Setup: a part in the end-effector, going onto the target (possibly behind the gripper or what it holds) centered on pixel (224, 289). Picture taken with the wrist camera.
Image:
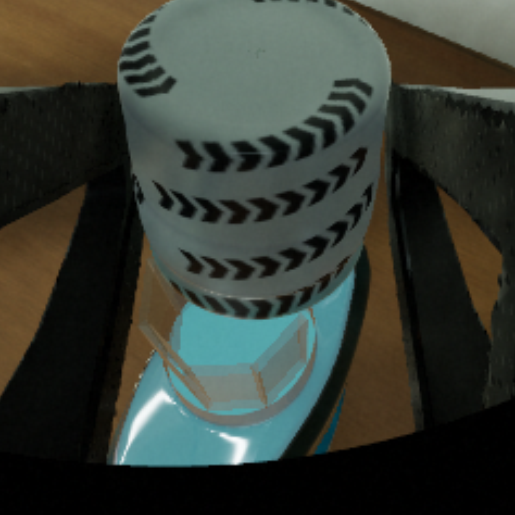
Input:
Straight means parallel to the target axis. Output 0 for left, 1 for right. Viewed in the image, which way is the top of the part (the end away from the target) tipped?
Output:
1
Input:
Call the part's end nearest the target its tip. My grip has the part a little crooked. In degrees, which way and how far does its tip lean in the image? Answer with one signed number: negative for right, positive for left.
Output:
5°
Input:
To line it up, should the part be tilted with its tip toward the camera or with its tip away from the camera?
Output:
Tilt it 8° with its tip away from the camera.
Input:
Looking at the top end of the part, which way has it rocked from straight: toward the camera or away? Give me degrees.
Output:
Away from the camera, 8°
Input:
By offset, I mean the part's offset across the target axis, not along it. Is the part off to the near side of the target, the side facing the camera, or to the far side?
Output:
far
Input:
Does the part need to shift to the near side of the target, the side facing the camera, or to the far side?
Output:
near
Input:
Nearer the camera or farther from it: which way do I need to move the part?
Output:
Nearer the camera.
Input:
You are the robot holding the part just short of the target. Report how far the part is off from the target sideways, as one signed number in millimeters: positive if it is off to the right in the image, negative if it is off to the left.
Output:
+7.1 mm
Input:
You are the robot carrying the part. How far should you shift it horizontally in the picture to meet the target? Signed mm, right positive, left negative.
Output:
-7.1 mm
